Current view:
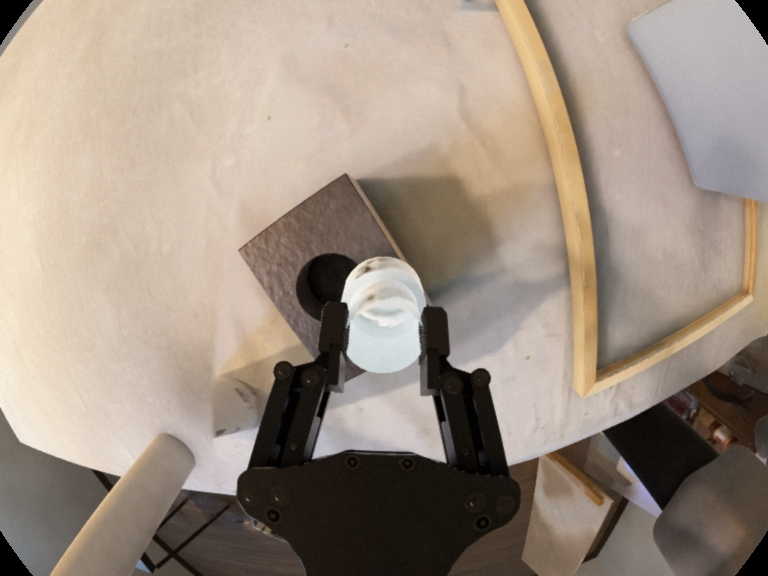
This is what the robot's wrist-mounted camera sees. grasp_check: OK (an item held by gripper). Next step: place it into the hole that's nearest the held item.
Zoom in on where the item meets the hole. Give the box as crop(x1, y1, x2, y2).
crop(250, 130, 540, 420)
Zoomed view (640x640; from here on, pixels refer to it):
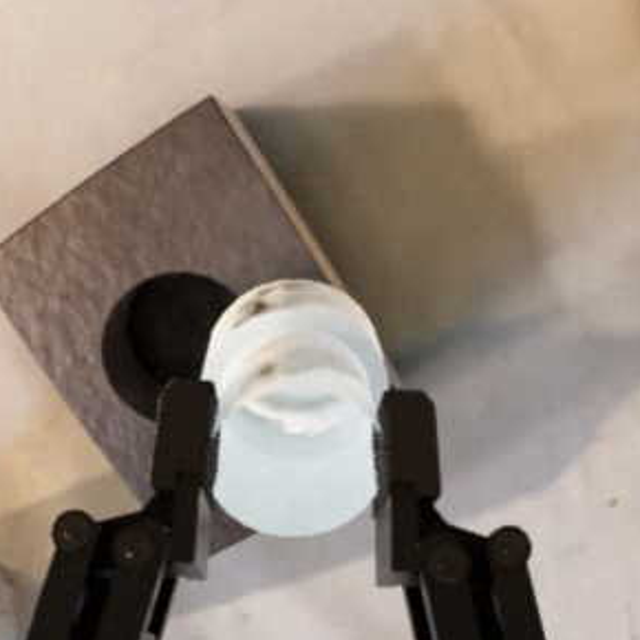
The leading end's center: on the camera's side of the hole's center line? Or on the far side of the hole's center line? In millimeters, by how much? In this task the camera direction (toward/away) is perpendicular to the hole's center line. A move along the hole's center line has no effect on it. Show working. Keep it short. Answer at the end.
Leading end at [293, 356], hole at [178, 351]
Gap along the axis ≈ 10.5 mm
Pushed straight in, it lands at [293, 343]
Its miss has a component of 45.6 px towards the camera
Scale that way ≈ 4.0 px/mm
Offset = 45.6 / 4.0 = 11.4 mm
=> Camera's side, 11.4 mm
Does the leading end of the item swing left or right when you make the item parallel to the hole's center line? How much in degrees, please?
Right, 3°
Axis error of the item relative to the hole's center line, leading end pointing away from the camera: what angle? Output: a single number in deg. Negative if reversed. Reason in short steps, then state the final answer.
Leading end at [293, 356]
30 mm back along its center line: [292, 423]
If it were straight, that would be at [291, 401]
The difference has a component of 20.6 px away from the camera
At about 5.12 px/mm, that's 20.6 / 5.12 = 4.0 mm
Its rear end leans asin(4.0 / 30) = 8° that way, so its leading end points towards the camera
=> -8
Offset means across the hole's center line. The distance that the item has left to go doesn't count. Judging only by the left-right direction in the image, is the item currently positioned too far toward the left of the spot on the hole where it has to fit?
No
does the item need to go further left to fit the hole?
yes
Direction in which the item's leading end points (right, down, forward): [0.00, -0.41, 0.91]
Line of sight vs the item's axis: 25°
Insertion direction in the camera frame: [0.01, -0.27, 0.96]
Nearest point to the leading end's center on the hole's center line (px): [171, 364]
